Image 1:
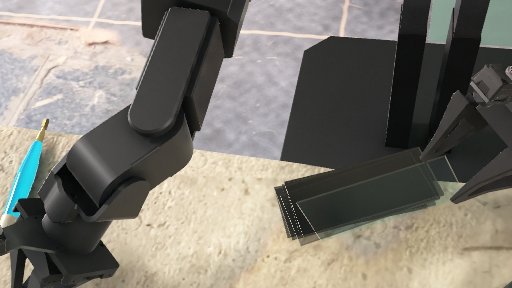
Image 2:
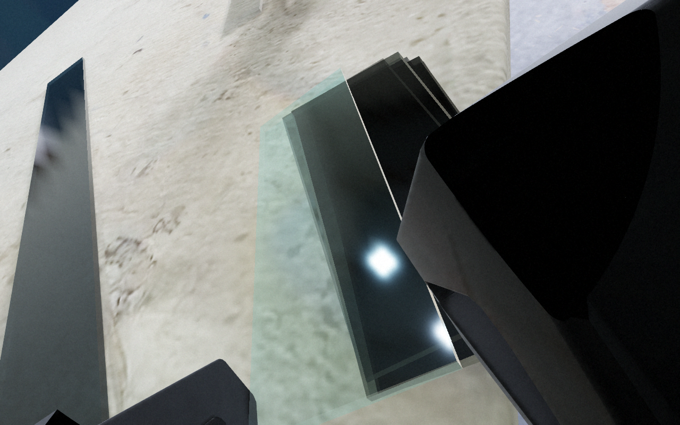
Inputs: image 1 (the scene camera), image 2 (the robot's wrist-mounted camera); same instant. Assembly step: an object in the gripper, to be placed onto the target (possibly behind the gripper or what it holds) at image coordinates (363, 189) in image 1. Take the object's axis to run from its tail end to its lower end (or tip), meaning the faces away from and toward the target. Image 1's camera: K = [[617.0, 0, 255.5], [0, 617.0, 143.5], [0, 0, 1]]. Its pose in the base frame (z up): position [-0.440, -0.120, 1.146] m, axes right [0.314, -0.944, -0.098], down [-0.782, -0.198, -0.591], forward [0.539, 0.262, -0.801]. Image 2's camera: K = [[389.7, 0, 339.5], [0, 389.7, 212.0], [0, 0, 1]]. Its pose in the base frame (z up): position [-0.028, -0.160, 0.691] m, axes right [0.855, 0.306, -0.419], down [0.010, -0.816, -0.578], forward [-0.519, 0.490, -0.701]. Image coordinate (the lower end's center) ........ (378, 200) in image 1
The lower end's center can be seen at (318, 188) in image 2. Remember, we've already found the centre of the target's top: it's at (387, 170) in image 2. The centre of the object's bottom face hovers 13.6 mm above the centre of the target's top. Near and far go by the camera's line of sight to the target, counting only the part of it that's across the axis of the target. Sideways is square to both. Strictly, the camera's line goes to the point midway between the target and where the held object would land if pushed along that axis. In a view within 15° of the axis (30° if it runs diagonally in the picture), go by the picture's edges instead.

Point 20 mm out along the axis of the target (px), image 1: (364, 178)
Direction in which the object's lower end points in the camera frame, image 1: [0.19, 0.52, 0.83]
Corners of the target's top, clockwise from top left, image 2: (290, 111), (398, 50), (604, 302), (366, 401)
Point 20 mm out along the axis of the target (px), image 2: (368, 133)
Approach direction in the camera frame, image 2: [0.42, 0.58, 0.70]
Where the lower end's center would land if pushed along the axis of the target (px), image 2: (334, 209)
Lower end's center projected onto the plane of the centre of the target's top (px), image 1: (377, 207)

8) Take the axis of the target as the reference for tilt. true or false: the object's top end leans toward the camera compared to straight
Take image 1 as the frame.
true

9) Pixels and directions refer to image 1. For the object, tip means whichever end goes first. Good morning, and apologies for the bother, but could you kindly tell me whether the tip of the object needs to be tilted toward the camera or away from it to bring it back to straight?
Toward

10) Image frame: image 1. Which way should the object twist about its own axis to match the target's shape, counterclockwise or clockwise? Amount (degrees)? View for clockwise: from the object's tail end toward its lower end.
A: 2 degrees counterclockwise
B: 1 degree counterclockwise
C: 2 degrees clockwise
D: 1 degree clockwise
A

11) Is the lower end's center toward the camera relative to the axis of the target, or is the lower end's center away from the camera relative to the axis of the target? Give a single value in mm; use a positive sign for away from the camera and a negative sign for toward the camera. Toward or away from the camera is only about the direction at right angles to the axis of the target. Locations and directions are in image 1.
-19.9

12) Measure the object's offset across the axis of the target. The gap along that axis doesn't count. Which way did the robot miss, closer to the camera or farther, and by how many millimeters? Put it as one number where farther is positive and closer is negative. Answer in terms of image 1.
-19.9 mm

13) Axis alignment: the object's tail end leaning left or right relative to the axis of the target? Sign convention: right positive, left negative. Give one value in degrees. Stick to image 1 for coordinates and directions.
-5

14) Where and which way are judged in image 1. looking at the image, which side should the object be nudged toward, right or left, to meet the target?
left

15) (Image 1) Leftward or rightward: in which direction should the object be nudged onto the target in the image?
Leftward
